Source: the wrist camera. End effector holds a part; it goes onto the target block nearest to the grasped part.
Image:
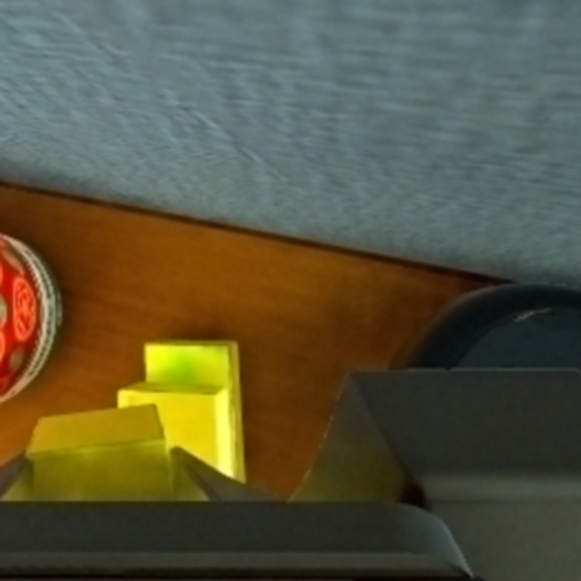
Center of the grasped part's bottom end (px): (105,471)
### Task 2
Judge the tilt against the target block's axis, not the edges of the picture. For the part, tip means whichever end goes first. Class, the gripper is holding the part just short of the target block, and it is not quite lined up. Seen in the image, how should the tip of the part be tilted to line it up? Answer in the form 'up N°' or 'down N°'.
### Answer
down 7°
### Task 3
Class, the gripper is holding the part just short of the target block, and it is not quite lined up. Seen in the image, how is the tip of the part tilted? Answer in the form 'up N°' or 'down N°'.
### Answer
up 7°
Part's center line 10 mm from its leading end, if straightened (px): (93,480)
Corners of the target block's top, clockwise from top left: (116,389), (217,392), (223,517), (118,507)
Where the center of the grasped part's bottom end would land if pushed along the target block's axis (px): (133,449)
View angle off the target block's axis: 14°
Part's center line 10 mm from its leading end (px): (105,486)
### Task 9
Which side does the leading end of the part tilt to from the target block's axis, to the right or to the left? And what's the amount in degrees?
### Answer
15° left
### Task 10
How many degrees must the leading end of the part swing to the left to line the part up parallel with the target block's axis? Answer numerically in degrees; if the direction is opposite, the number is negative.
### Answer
-15
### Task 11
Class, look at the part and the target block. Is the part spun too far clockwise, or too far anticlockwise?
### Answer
anticlockwise
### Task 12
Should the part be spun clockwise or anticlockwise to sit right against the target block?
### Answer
clockwise
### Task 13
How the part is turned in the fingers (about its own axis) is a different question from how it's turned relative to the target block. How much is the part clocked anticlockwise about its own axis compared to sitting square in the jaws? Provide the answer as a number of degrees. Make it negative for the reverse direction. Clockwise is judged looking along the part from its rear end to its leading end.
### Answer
6
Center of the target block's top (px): (167,450)
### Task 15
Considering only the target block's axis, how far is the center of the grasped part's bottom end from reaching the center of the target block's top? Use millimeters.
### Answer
Hard to tell from nearly end-on: roughly 12 to 34 mm. A look from the side would settle it.
